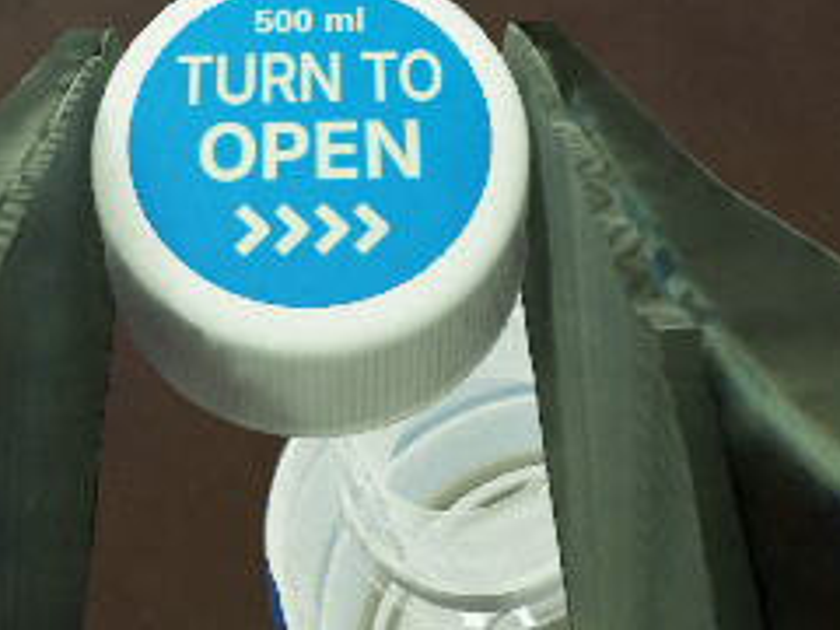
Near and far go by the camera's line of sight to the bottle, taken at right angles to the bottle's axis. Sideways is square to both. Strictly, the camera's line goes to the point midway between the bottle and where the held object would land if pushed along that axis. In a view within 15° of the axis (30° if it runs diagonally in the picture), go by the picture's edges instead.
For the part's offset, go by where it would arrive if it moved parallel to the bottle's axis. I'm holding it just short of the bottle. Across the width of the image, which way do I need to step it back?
To the right.
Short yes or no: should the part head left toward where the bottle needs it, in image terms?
No
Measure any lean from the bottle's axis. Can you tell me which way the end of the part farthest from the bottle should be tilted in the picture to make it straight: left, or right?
Left
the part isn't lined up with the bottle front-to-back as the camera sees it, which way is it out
forward, toward the camera
